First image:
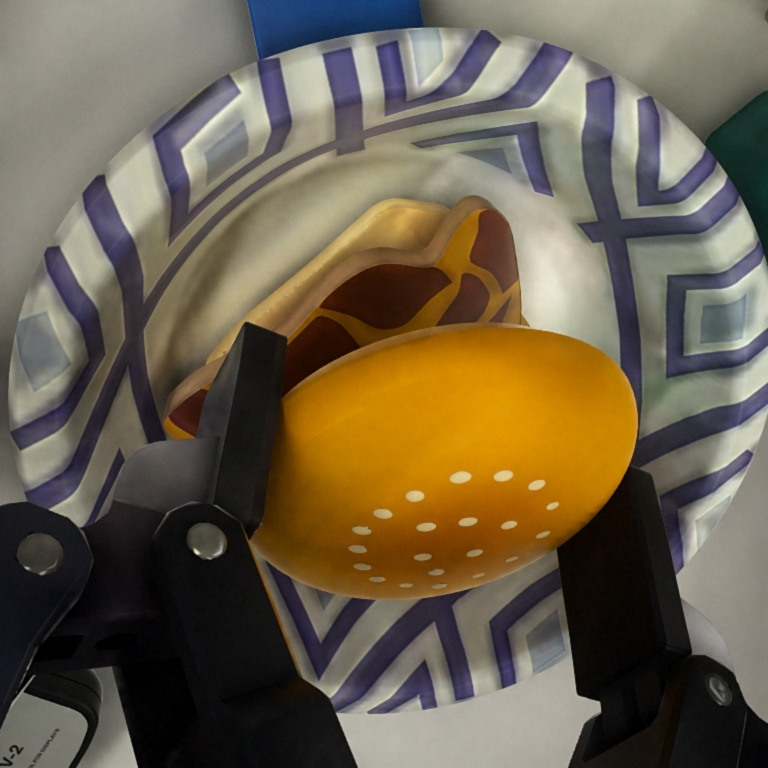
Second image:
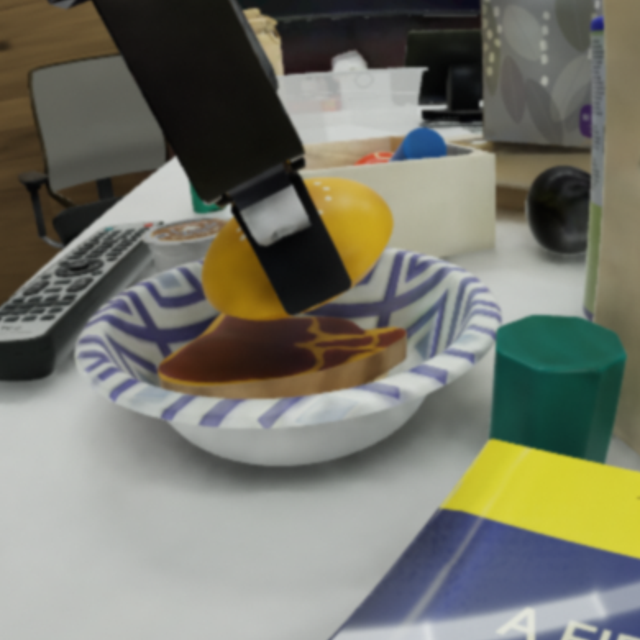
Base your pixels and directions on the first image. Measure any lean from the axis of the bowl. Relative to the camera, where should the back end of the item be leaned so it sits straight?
Toward the camera
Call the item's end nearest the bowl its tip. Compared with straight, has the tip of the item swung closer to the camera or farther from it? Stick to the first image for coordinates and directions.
closer
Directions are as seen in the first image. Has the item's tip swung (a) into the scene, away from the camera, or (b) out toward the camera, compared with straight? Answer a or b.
b
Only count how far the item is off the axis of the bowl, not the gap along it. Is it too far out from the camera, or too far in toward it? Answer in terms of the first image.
Too far in toward the camera, 7.7 mm.
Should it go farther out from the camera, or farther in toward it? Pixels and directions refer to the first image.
Farther out from the camera, 7.7 mm.
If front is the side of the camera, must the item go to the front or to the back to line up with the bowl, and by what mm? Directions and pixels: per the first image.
To the back, 7.7 mm.
